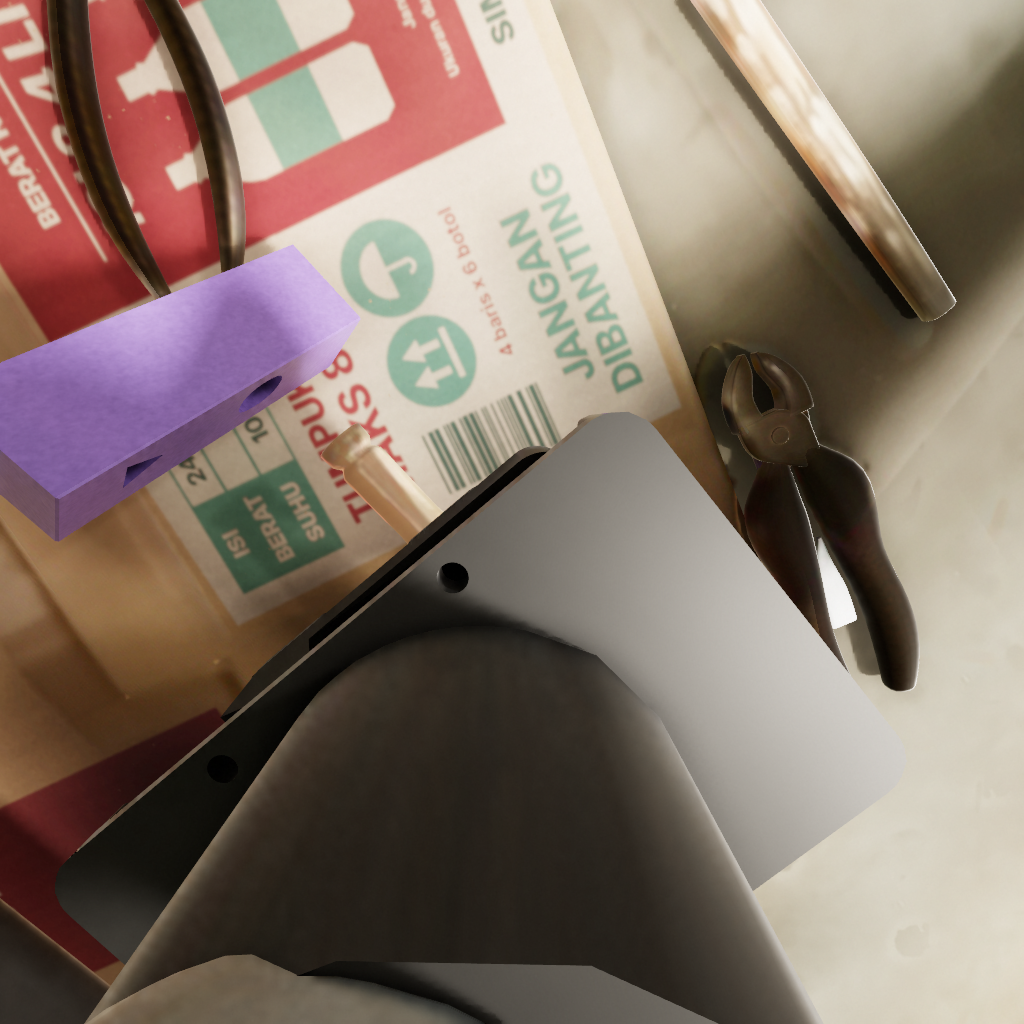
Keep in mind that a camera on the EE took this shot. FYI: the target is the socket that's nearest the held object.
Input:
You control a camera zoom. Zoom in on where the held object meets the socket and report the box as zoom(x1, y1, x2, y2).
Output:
zoom(150, 270, 470, 590)
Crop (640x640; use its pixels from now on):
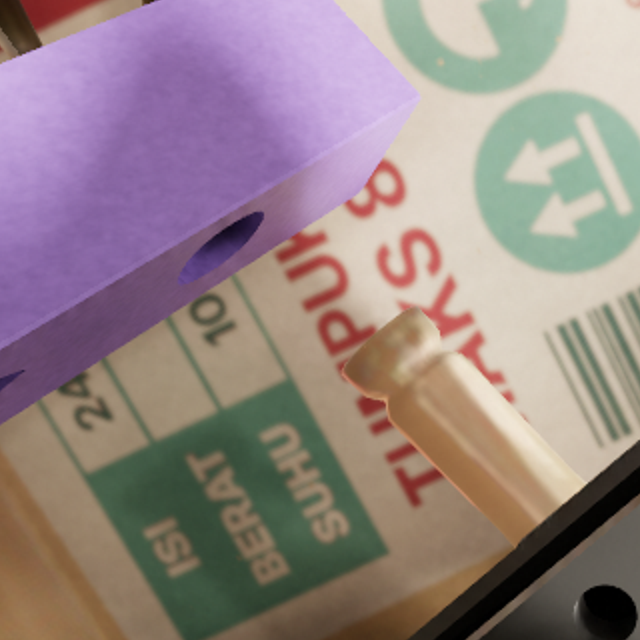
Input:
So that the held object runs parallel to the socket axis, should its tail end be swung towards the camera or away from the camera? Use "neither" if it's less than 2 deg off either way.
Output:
neither
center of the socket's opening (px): (221, 248)
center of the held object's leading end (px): (377, 337)
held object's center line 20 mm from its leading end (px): (473, 436)
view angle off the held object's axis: 84 deg
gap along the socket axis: 23.5 mm
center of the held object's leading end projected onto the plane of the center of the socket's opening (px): (257, 216)
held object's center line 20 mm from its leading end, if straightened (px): (473, 435)
